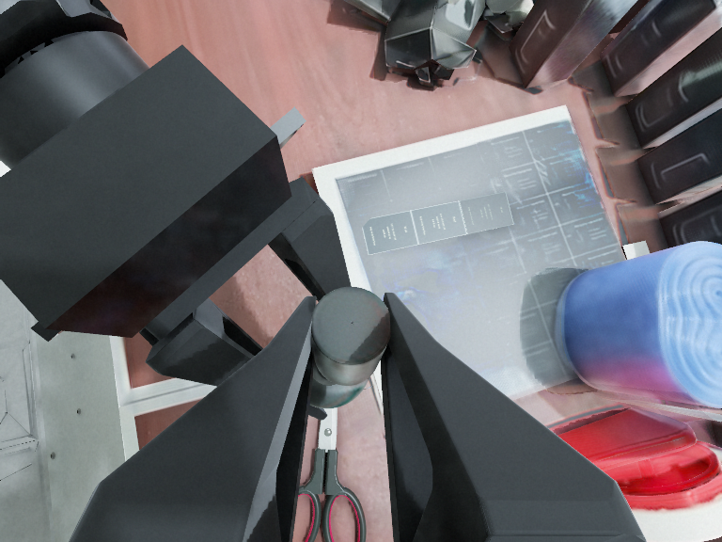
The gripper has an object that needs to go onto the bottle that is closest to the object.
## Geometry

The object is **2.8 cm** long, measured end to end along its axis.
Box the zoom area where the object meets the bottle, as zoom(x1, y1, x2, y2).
zoom(290, 290, 400, 400)
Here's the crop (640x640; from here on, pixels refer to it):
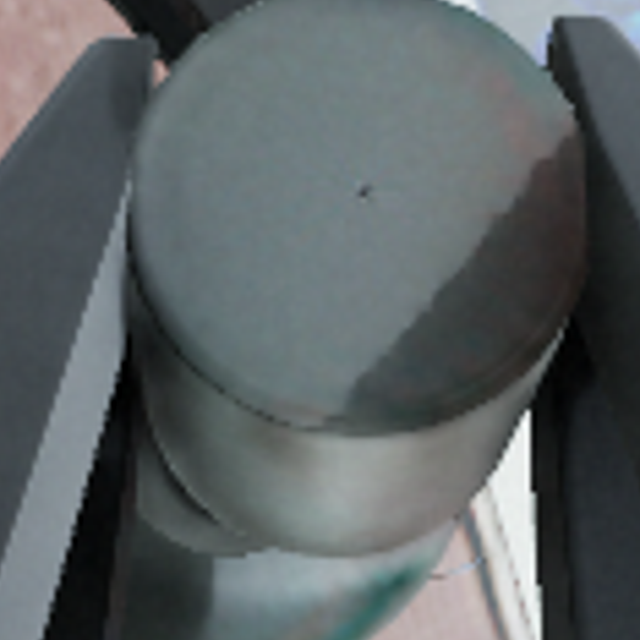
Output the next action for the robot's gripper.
Swing the object's rear end 16 degrees down in the image, pivoting on its leading end. Shift the object 5.2 mm left and 4.5 mm down in the image. Then slide it straight on.
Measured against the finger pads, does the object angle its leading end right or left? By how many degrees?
0 degrees
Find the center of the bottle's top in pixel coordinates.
(236, 445)
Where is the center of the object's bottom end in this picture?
(334, 365)
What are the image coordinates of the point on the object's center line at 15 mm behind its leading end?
(347, 283)
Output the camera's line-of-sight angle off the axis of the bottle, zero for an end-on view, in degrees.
3
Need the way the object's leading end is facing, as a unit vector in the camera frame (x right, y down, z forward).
[-0.07, 0.45, 0.89]
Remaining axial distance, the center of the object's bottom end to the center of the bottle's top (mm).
Can't tell exactly from nearly end-on: about 0 to 15 mm. A side view would settle it.
